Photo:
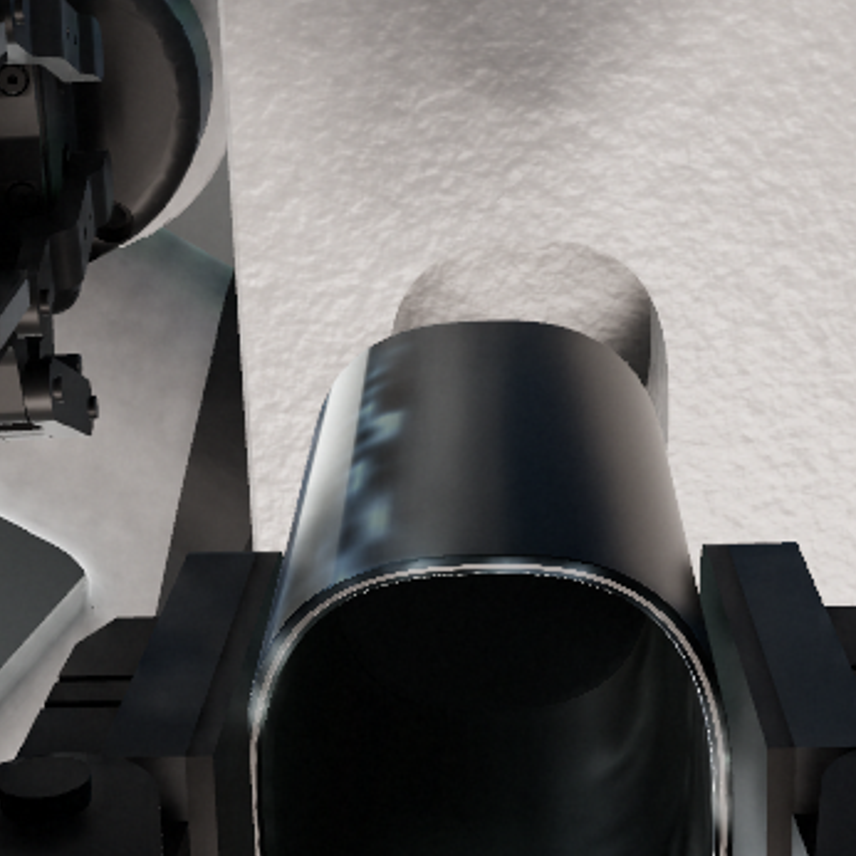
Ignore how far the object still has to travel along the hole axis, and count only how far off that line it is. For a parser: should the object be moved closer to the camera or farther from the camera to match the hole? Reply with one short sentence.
It should be moved farther from the camera.

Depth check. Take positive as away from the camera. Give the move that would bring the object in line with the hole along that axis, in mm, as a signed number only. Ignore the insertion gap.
+10.1

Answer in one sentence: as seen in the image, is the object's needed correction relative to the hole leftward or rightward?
Its needed correction is rightward.
